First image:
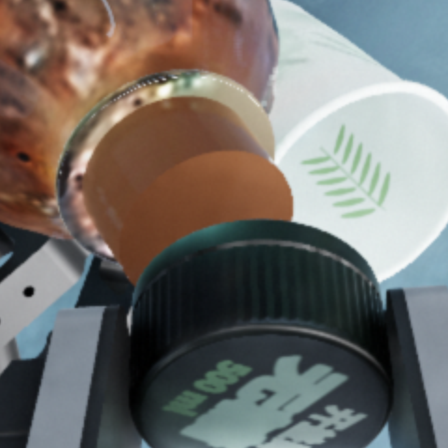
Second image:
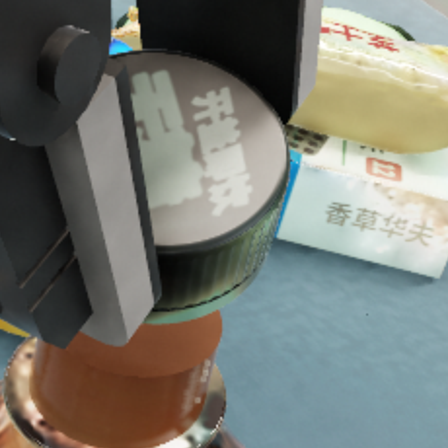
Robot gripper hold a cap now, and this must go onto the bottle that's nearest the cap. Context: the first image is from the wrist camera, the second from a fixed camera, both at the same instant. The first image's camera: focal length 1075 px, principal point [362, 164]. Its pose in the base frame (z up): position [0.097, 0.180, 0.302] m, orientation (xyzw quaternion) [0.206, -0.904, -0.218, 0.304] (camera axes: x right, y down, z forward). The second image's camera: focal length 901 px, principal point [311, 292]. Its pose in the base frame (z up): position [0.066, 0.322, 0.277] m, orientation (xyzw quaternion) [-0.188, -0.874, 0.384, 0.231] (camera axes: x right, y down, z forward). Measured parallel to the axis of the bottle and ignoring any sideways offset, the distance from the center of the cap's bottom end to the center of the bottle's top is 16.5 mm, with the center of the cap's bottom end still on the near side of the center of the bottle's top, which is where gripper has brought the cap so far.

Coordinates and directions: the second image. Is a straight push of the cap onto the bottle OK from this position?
No. Swing the cap's tail end 4° to the right and 22° away from the viewer, pivoting on its leading end. Then guide it straight on.
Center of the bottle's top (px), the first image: [209, 230]
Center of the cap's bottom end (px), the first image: [258, 306]
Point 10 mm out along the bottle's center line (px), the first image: [237, 274]
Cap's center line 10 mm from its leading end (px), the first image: [259, 370]
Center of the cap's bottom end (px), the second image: [155, 219]
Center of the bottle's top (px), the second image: [135, 313]
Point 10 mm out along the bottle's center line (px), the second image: [145, 258]
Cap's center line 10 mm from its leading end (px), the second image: [157, 174]
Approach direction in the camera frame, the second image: [-0.26, 0.76, 0.60]
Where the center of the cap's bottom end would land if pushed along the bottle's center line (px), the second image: [137, 313]
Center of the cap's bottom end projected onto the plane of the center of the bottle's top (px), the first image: [210, 231]
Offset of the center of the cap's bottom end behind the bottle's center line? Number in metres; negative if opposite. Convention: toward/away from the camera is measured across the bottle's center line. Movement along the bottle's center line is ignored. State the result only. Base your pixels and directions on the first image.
0.0003
